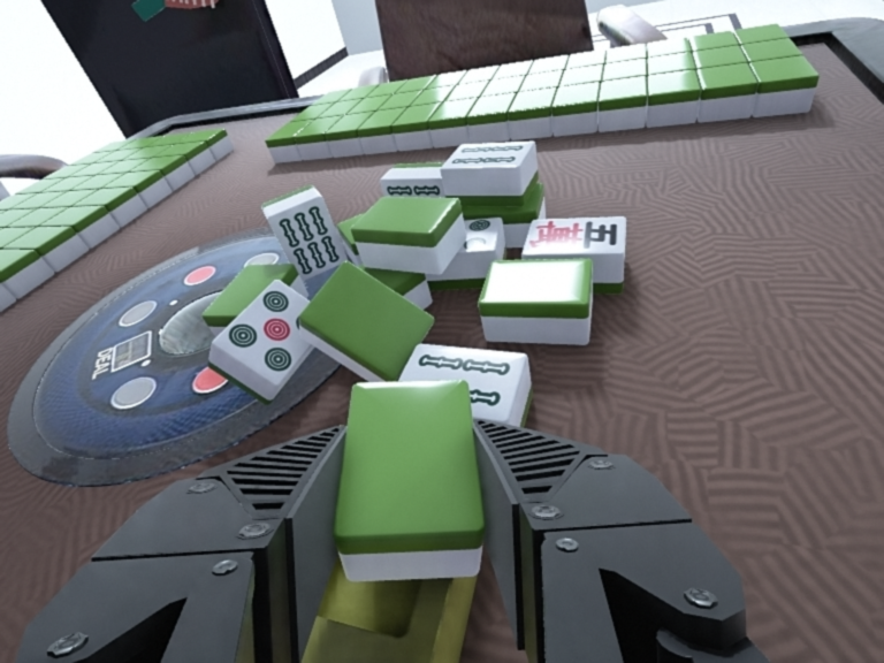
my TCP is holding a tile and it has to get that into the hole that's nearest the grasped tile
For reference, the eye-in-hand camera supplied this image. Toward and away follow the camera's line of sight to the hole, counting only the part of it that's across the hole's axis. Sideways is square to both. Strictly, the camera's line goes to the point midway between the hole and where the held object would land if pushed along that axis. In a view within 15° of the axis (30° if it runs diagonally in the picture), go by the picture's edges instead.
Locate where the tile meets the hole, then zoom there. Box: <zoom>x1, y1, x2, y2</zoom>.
<zoom>110, 223, 550, 663</zoom>
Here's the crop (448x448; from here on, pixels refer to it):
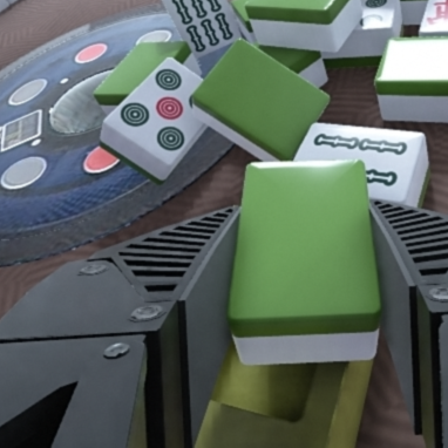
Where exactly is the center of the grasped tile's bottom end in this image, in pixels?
(308, 277)
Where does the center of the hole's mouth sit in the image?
(271, 315)
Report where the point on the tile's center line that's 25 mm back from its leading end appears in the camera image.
(305, 227)
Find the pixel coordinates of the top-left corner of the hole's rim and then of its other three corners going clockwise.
(250, 235), (350, 249), (299, 424), (179, 391)
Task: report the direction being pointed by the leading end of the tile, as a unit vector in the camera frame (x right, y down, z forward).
[0.00, 0.76, 0.65]
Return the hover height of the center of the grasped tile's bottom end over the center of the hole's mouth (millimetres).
7.0 mm
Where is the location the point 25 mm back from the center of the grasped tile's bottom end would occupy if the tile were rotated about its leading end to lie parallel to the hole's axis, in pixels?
(285, 228)
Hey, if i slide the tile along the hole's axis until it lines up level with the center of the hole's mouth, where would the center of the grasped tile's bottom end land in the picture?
(314, 289)
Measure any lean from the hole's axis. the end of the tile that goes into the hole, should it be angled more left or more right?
right
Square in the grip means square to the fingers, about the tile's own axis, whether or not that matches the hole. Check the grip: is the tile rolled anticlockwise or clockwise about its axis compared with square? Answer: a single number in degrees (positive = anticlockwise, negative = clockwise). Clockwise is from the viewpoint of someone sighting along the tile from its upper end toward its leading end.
-1
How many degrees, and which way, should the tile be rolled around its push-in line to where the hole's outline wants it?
18° clockwise.
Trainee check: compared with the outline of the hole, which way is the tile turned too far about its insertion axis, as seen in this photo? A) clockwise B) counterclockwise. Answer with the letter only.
B
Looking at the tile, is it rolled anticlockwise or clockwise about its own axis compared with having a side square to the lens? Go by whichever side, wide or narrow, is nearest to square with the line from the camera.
Clockwise
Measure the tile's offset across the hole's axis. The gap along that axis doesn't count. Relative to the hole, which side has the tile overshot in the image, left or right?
Right
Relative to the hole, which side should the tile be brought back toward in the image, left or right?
Left
